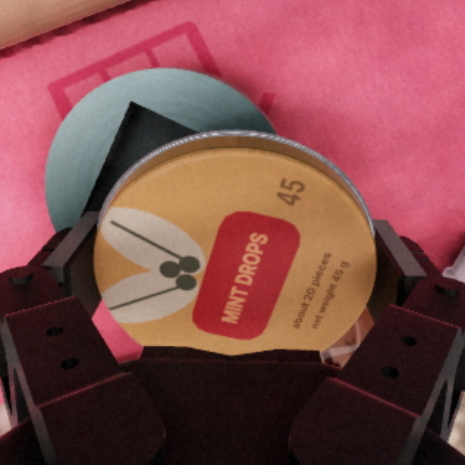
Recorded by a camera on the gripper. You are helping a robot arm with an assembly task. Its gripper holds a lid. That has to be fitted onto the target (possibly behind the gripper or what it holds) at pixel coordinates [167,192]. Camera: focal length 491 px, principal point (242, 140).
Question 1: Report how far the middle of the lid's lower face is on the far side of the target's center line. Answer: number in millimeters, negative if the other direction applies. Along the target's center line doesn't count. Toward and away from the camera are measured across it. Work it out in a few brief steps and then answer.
Leading end at (235, 255), target at (167, 192)
Gap along the axis ≈ 11.8 mm
Pushed straight on, it lands at (236, 239)
Its miss has a component of 28.2 px further from the camera
Scale that way ≈ 3.15 px/mm
Offset = 28.2 / 3.15 = 9.0 mm
Answer: +9.0
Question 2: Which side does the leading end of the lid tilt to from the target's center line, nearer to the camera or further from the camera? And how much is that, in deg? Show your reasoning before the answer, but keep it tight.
If it were straight, the lid would be seen about 24° from end-on
It's seen about 38° from end-on
Its back end leans 38 - 24 = 14° further from the camera, so its leading end points nearer to the camera
Answer: Nearer, 14 degrees
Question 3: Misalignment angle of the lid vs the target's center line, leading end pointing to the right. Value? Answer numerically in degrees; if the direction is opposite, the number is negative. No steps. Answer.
-4
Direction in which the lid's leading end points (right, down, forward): [0.01, -0.42, 0.91]
